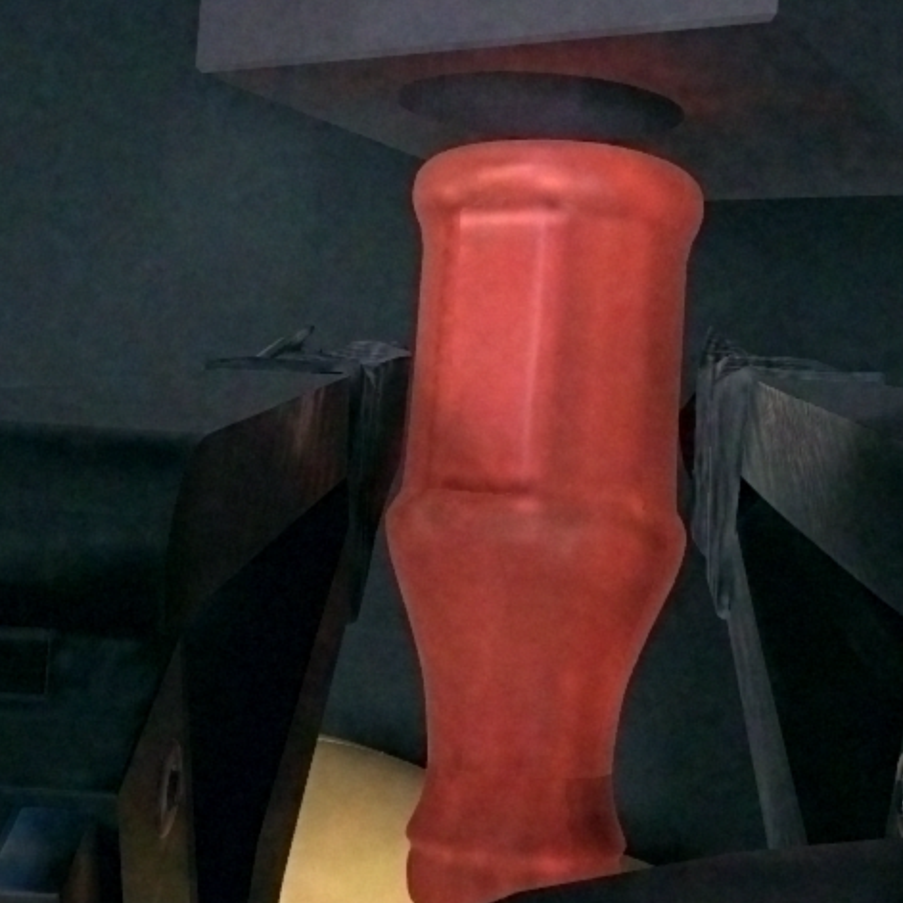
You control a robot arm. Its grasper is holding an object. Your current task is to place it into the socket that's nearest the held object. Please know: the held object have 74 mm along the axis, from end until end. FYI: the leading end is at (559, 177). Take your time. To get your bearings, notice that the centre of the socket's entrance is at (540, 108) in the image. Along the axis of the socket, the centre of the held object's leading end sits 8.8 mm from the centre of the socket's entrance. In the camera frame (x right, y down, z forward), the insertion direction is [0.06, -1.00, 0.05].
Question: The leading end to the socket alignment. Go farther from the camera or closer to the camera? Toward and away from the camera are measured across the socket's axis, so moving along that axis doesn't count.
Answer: Farther
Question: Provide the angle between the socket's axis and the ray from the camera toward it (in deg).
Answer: 76.3
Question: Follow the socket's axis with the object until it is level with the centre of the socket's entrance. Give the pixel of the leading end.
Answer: (565, 94)
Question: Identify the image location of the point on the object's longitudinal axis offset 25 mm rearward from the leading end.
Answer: (544, 413)
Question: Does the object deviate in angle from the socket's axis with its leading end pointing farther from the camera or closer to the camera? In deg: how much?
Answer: 5.6° farther
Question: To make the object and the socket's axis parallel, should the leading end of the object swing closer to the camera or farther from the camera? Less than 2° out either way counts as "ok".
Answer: Closer
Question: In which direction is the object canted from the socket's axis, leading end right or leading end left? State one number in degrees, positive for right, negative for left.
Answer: 0.0
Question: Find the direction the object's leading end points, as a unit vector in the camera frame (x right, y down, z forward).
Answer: [0.06, -0.99, 0.15]
